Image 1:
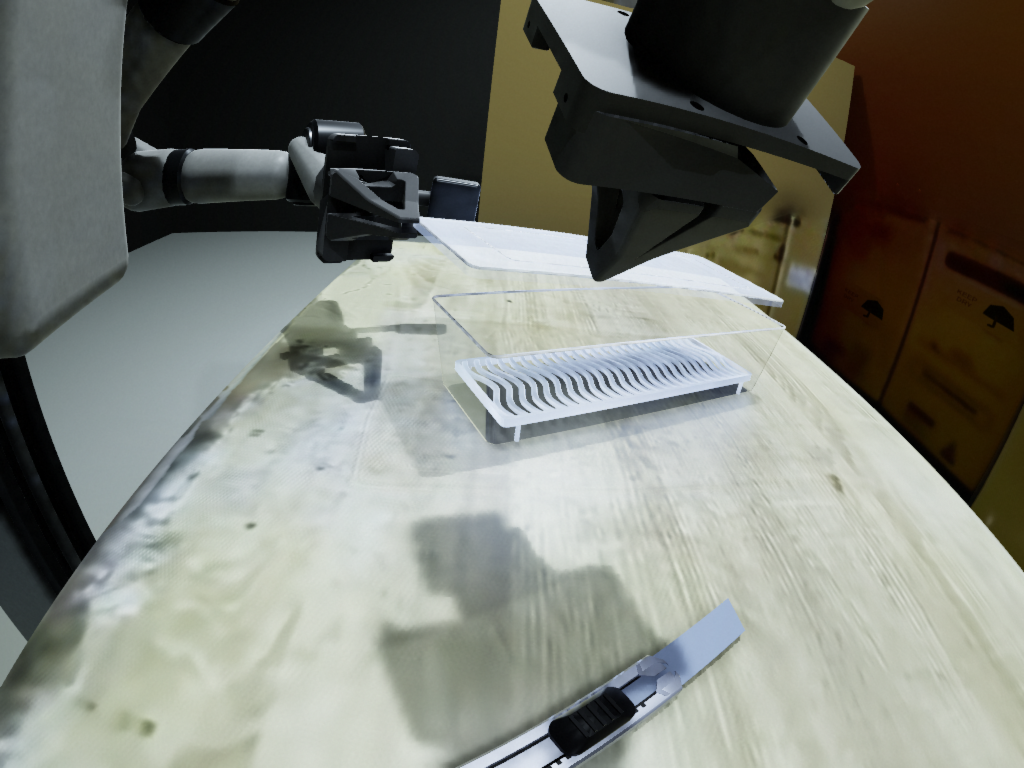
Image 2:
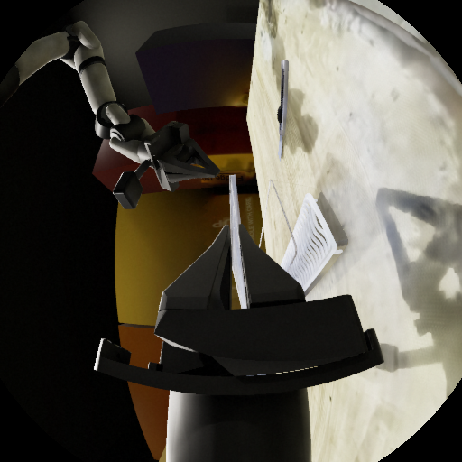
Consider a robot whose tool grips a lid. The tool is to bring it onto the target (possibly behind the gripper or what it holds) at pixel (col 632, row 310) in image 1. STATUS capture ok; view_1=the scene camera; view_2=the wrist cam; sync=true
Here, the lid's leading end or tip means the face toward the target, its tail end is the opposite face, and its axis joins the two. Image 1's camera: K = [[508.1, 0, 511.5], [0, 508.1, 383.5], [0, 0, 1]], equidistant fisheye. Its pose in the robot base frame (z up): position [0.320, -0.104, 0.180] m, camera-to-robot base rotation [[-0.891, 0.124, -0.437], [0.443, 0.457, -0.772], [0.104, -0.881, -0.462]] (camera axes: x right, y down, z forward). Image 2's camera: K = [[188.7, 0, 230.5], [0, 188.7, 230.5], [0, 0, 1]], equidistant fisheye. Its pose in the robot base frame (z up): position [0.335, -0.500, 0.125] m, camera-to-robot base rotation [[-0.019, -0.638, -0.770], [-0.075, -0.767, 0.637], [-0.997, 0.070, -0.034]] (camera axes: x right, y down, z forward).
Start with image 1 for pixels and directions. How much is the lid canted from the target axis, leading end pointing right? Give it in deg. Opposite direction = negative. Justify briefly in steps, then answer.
Leading end at [622, 265]
10 mm back along its center line: [626, 252]
If it were straight, that would be at [624, 252]
The difference has a component of 1.5 px right
At about 1.38 px/mm, that's 1.5 / 1.38 = 1.1 mm
Its tail end leans asin(1.1 / 10) = 6° that way, so its leading end points left
Answer: -6
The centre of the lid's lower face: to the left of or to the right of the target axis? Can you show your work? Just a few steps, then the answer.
Leading end at [622, 265], target at [632, 310]
Gap along the axis ≈ 31.5 mm
Pushed straight on, it lands at [615, 305]
Its miss has a component of 17.7 px left
Scale that way ≈ 1.34 px/mm
Offset = 17.7 / 1.34 = 13.2 mm
Answer: Left
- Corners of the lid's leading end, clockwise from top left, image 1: [411, 224], [697, 261], [783, 308], [469, 278]
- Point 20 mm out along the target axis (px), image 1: [637, 284]
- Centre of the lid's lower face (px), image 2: [245, 278]
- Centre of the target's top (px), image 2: [264, 272]
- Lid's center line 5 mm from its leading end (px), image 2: [242, 278]
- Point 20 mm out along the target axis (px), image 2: [251, 274]
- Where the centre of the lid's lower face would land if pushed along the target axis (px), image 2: [266, 276]
